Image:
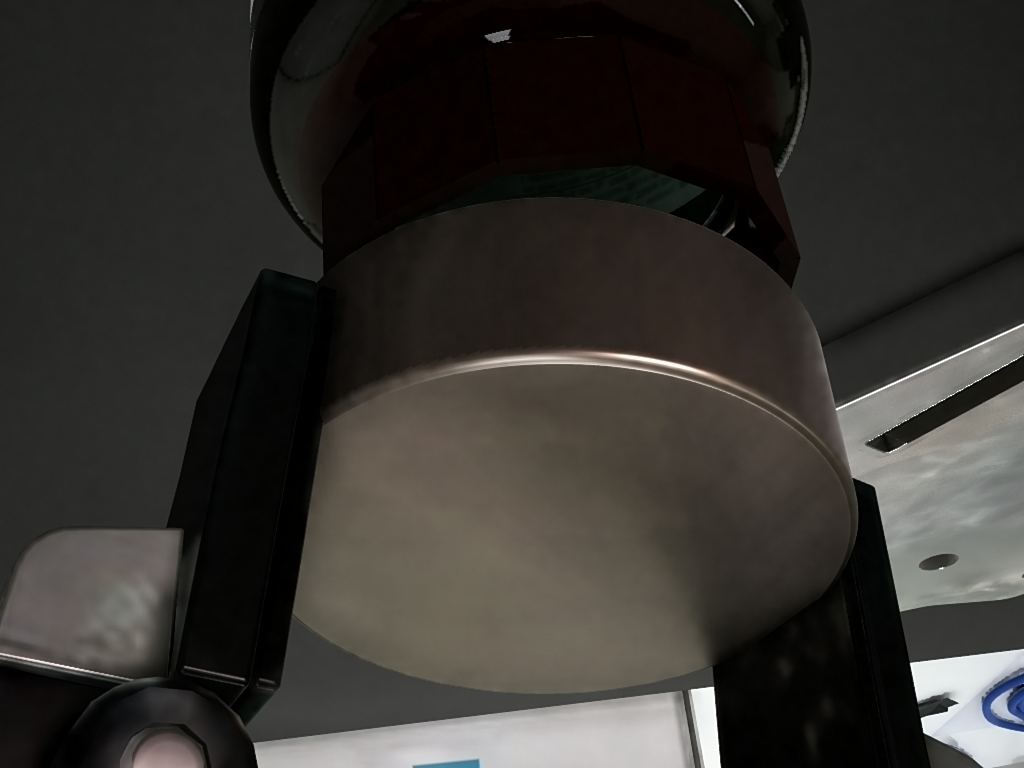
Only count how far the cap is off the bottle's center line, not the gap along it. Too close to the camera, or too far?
Too far.

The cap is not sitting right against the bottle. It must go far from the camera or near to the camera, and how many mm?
Near to the camera, by 2.5 mm.

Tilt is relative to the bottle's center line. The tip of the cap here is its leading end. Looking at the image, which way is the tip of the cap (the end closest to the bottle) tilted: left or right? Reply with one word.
right

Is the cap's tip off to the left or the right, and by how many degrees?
The right, 5°

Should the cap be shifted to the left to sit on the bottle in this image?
No

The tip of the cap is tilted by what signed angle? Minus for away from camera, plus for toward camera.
-8°

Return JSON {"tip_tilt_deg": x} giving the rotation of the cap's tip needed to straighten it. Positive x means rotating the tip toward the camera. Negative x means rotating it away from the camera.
{"tip_tilt_deg": 8}

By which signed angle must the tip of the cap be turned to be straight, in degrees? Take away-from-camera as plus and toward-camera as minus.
-8°
